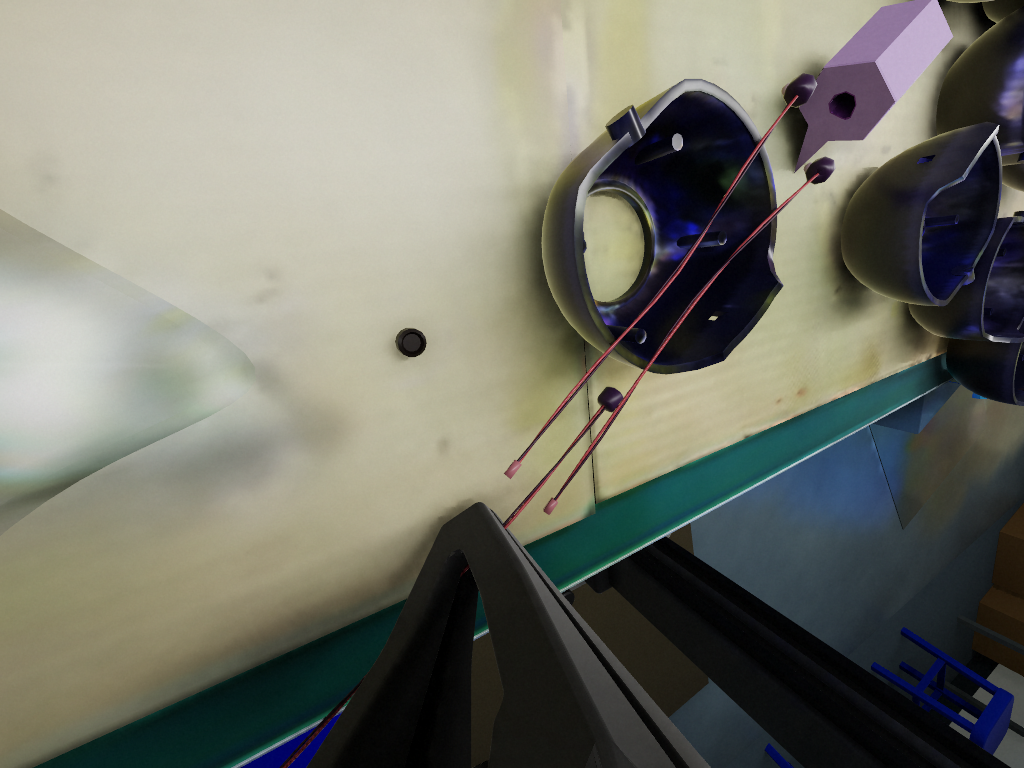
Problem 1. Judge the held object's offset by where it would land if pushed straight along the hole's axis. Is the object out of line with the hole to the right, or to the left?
right
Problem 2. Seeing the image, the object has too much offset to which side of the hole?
The right
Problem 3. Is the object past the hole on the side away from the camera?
Yes
